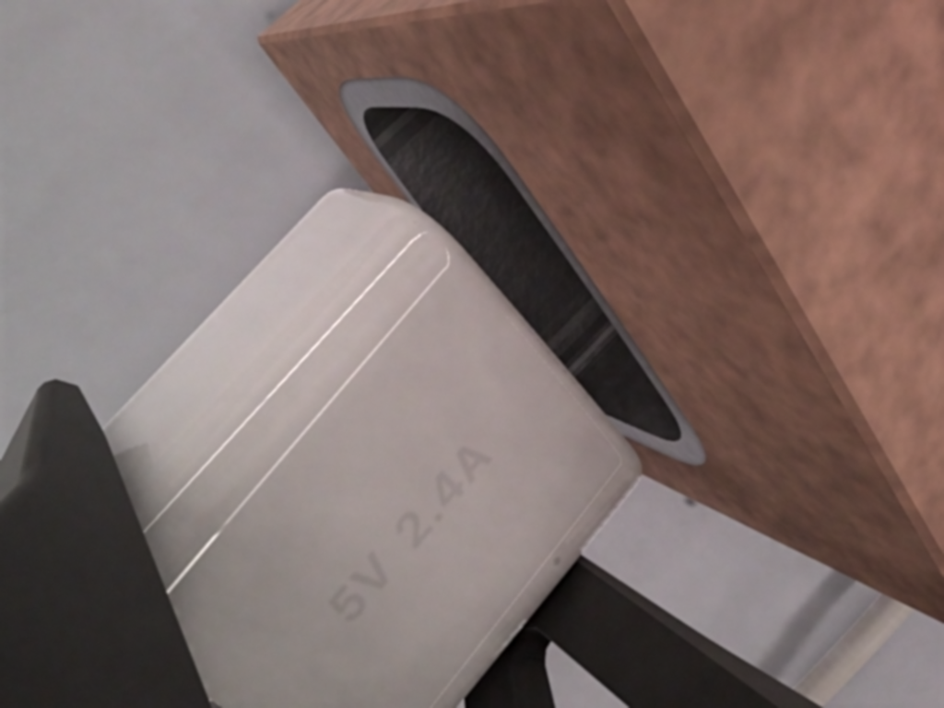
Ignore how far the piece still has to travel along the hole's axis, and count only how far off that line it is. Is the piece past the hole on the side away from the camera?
Yes
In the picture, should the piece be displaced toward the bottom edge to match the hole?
No
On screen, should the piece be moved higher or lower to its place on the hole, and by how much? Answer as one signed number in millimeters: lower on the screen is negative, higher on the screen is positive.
+2 mm
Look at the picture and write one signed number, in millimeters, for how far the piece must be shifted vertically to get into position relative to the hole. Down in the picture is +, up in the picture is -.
-2 mm
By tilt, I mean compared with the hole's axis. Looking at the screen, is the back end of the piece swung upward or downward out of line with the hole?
downward
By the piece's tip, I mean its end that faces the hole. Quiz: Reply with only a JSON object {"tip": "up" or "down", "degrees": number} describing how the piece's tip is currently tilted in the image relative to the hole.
{"tip": "up", "degrees": 4}
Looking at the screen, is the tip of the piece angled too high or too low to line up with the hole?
Too high
